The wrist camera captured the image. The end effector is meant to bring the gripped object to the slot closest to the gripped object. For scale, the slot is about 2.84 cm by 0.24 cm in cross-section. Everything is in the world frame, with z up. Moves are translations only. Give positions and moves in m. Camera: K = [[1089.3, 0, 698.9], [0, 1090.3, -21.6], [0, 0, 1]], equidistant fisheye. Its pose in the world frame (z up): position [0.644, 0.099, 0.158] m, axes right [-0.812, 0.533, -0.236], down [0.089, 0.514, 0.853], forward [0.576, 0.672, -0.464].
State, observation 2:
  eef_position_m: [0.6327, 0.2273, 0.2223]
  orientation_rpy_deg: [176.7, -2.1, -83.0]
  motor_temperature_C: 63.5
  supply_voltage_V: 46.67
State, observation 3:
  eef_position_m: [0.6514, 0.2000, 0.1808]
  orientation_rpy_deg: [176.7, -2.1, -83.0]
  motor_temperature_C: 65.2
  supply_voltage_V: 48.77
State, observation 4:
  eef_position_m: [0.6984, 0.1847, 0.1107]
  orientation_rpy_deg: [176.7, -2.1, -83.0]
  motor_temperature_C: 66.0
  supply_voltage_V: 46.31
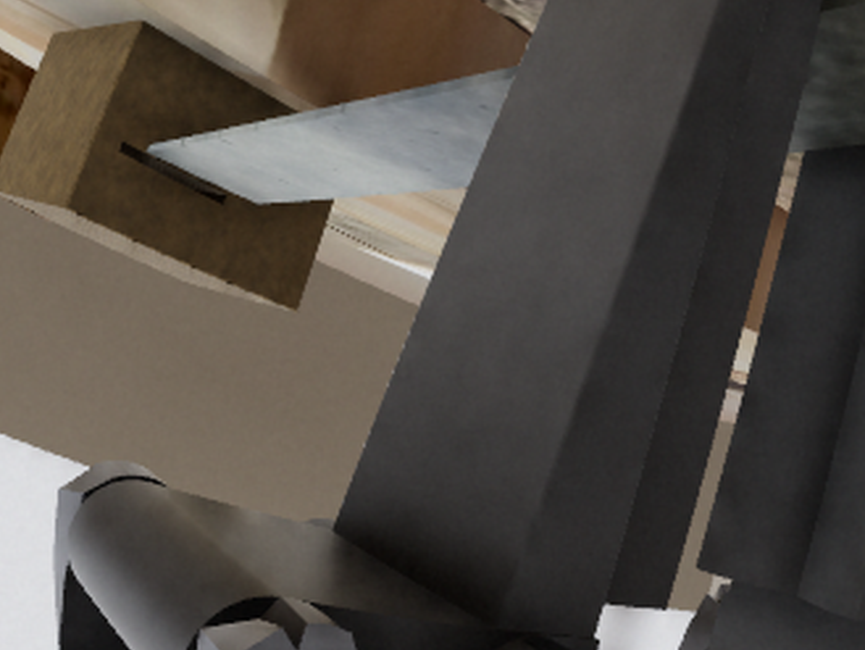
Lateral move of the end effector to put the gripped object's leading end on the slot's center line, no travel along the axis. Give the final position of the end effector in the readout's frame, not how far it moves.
[0.6984, 0.1832, 0.1117]

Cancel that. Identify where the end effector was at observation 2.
[0.6327, 0.2273, 0.2223]

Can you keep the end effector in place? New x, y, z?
[0.6984, 0.1847, 0.1107]
